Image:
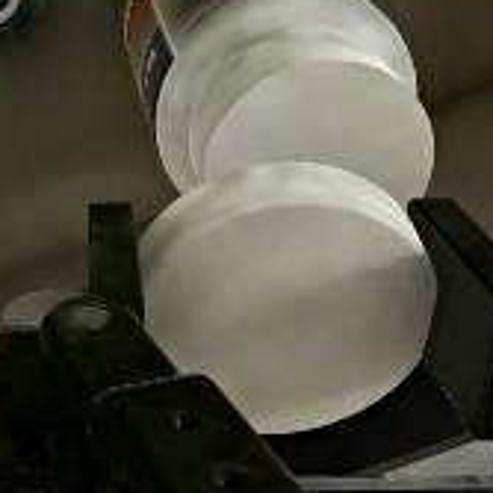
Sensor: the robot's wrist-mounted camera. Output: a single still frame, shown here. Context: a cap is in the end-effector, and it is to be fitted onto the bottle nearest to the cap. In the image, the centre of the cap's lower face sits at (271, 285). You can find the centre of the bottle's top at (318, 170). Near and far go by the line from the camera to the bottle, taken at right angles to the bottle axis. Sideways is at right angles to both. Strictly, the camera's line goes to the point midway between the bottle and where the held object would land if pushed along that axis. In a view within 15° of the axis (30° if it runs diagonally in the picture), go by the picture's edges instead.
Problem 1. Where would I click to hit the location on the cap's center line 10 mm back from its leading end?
(282, 326)

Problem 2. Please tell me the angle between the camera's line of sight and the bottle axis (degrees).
30°

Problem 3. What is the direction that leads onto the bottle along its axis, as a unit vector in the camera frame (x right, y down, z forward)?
[-0.03, -0.45, 0.89]

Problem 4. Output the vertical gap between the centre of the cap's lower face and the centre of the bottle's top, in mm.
23.4 mm

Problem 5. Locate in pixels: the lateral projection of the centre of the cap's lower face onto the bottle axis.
(356, 234)

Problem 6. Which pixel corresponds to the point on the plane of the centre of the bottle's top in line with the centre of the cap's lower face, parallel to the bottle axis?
(243, 216)

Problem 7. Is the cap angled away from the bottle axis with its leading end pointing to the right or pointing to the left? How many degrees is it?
right, 5°

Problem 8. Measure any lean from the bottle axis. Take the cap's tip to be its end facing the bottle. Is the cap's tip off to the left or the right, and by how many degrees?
The right, 5°

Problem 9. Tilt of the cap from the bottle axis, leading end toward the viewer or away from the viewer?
toward

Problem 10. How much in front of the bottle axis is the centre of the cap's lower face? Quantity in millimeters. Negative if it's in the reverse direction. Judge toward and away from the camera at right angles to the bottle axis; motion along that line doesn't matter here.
-2.0

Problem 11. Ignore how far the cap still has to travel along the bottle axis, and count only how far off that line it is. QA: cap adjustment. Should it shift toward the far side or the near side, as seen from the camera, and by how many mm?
Near side, 2.0 mm
